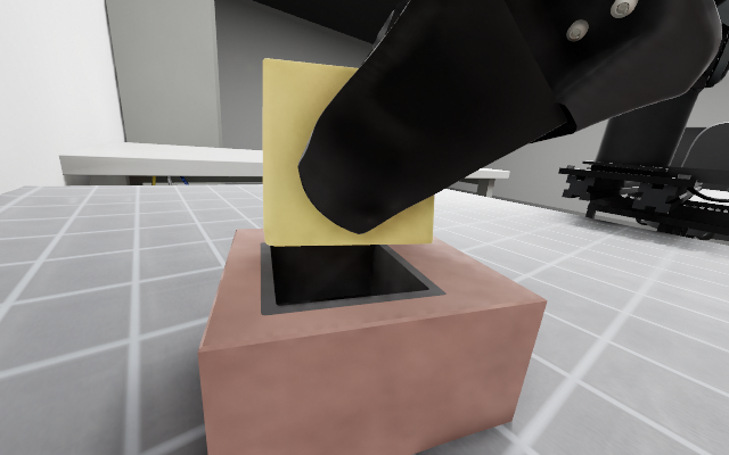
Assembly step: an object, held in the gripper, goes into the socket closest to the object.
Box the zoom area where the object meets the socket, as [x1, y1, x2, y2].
[200, 145, 510, 455]
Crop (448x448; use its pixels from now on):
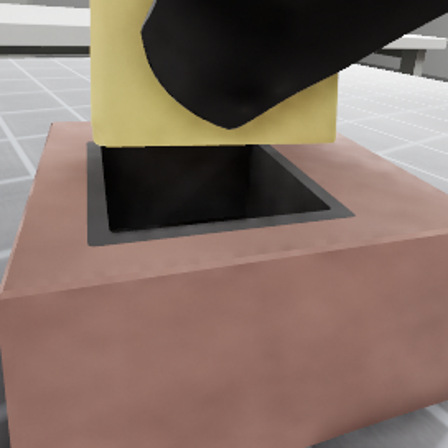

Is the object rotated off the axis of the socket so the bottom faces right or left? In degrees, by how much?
right, 3°

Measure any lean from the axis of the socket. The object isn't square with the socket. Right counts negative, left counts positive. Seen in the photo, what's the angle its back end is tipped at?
3°

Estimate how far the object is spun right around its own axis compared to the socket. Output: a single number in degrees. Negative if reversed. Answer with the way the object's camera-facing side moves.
-8
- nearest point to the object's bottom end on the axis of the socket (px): (204, 128)
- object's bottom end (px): (204, 131)

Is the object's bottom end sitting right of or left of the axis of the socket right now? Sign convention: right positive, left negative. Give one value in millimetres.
0
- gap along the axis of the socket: 9 mm
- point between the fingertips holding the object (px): (159, 89)

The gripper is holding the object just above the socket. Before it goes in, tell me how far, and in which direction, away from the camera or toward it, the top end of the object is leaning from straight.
11 degrees, away from the camera

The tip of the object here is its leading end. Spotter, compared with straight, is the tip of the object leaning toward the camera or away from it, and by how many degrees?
Toward the camera, 11°

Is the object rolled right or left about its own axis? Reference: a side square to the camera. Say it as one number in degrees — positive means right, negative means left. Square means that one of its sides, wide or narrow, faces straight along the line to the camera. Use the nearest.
7
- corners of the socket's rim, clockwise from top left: (100, 145), (254, 139), (332, 209), (106, 234)
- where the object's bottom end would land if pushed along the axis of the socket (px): (202, 177)
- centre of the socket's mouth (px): (201, 173)

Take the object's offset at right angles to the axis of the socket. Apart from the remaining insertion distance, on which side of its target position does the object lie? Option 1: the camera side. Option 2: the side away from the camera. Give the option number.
1

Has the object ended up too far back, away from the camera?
No
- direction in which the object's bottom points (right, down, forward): [-0.01, 1.00, 0.09]
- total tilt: 12°
